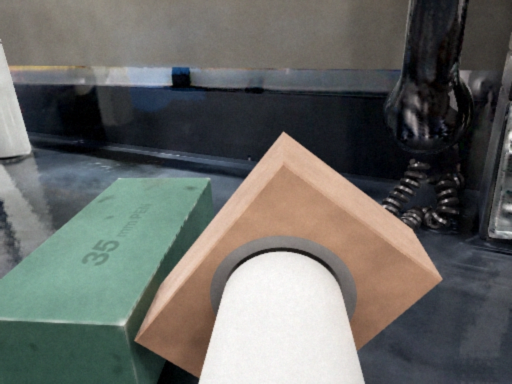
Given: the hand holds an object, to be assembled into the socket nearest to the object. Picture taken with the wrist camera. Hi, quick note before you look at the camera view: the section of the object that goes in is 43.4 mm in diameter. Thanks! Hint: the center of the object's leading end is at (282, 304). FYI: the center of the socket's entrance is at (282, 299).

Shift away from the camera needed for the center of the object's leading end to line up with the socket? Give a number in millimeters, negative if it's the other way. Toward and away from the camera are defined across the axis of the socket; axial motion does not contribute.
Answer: -0.5

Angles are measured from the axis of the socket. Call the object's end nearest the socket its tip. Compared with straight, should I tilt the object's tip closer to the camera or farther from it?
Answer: Closer to the camera.
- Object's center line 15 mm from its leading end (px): (281, 331)
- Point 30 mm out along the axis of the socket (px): (281, 365)

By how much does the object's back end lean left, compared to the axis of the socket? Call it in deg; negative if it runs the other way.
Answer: 0
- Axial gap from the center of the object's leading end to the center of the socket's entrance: 2.5 mm
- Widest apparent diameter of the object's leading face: 120 px
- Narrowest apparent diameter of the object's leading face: 104 px
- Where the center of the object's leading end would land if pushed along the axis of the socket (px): (282, 300)
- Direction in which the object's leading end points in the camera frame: [0.07, -0.30, 0.95]
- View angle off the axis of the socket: 39°
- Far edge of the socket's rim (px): (282, 345)
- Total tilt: 6°
